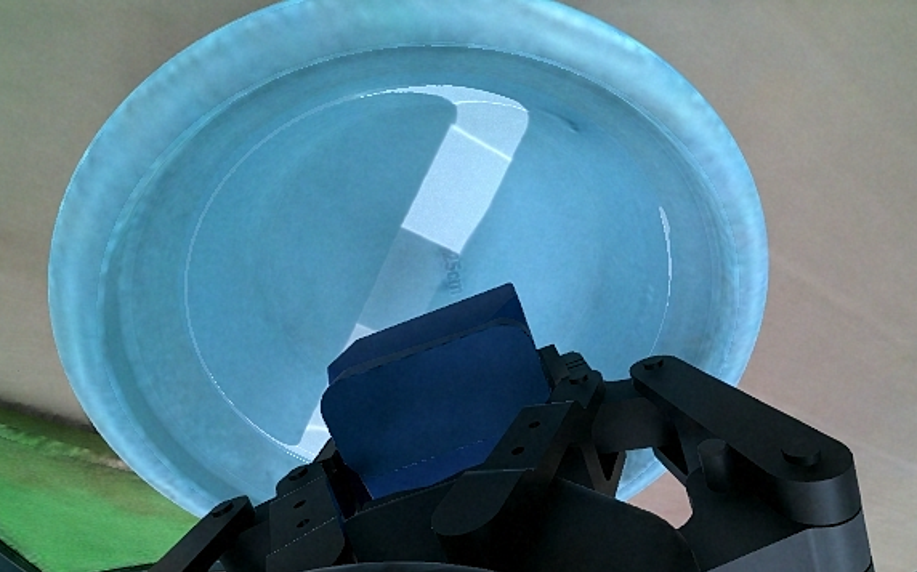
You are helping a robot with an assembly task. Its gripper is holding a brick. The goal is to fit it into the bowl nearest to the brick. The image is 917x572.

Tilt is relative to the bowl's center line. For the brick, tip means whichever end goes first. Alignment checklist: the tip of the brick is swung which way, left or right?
right
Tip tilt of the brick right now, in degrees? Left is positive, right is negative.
-6°
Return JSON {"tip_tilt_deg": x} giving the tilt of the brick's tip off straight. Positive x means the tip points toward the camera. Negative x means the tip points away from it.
{"tip_tilt_deg": -22}
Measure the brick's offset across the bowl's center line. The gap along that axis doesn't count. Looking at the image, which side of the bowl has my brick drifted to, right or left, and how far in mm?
Right, 2.1 mm
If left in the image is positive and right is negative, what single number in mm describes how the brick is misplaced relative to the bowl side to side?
-2.1 mm
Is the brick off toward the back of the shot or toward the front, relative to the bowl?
Toward the front
